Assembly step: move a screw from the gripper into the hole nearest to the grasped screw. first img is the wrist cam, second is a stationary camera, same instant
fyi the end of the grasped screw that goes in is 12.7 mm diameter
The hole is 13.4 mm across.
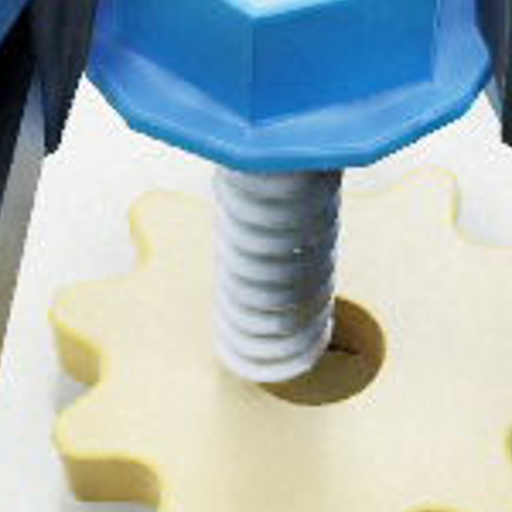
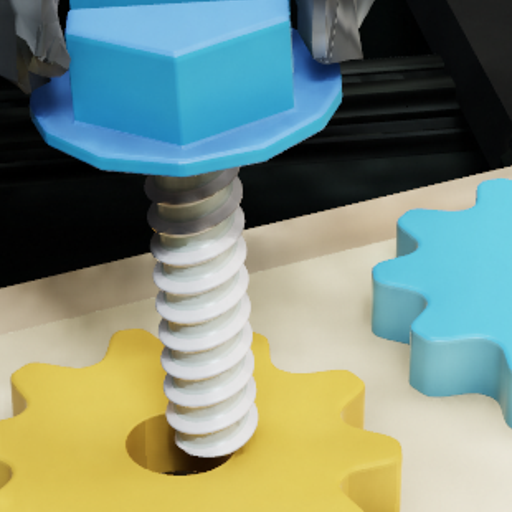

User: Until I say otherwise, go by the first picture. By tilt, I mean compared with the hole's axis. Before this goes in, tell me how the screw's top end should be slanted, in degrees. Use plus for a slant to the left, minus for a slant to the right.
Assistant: +3.4°

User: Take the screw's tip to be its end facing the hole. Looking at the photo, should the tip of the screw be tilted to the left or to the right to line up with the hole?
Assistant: To the right.

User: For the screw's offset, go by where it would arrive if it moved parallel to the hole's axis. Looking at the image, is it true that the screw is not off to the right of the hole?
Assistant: Yes
